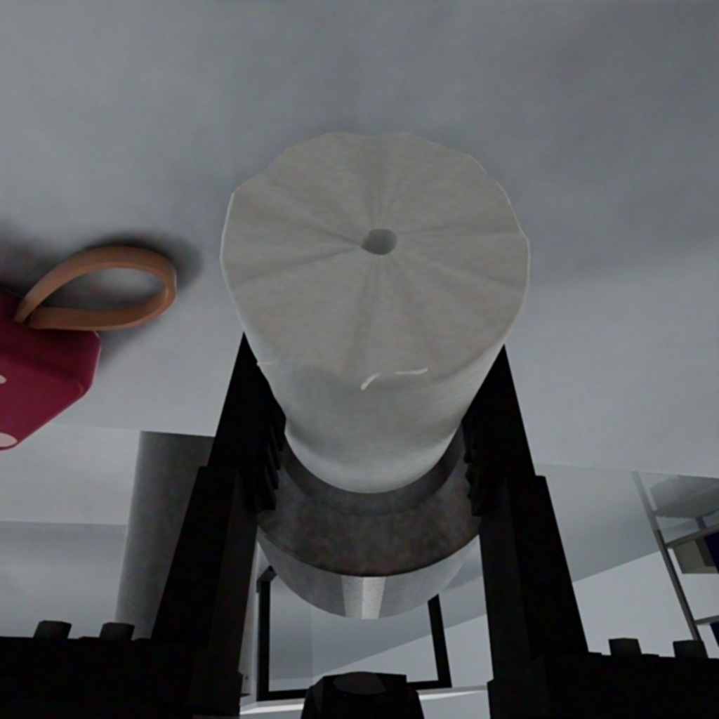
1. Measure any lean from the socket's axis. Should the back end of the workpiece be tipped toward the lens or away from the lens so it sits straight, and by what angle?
Away from the lens, 9°
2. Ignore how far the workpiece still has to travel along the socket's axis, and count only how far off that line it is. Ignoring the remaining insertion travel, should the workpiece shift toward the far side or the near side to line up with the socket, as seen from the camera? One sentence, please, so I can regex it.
It should shift toward the near side.
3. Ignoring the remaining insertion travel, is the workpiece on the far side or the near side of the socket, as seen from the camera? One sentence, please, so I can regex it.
It is on the far side.
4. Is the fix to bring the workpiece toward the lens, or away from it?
Toward the lens, 2.3 mm.
